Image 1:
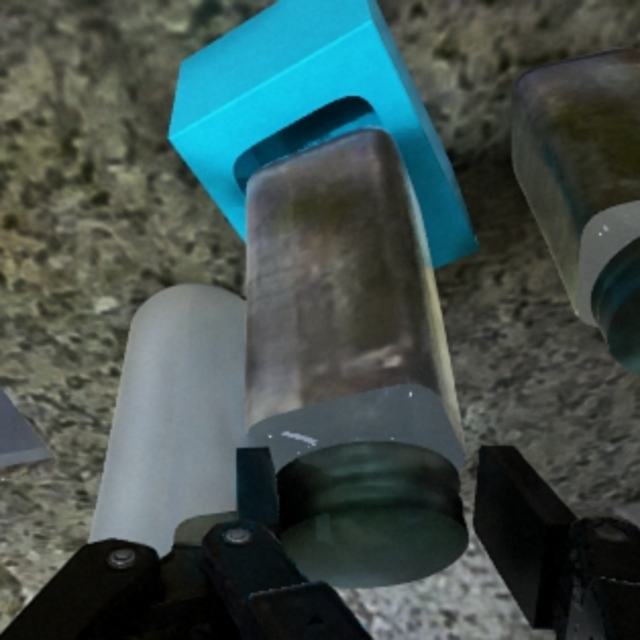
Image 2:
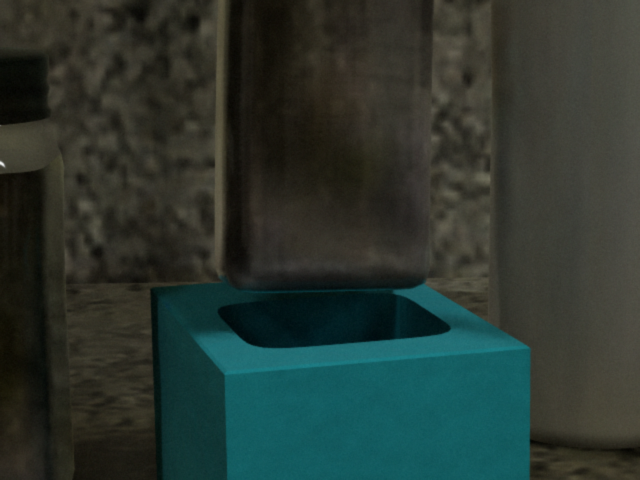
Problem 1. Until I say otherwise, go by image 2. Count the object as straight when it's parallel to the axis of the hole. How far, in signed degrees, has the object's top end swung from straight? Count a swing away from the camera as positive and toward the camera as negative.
+7.5°
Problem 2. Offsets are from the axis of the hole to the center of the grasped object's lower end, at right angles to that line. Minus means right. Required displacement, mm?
-2.6 mm
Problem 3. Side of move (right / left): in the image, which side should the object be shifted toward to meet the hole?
Right
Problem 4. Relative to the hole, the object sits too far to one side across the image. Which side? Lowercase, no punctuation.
left
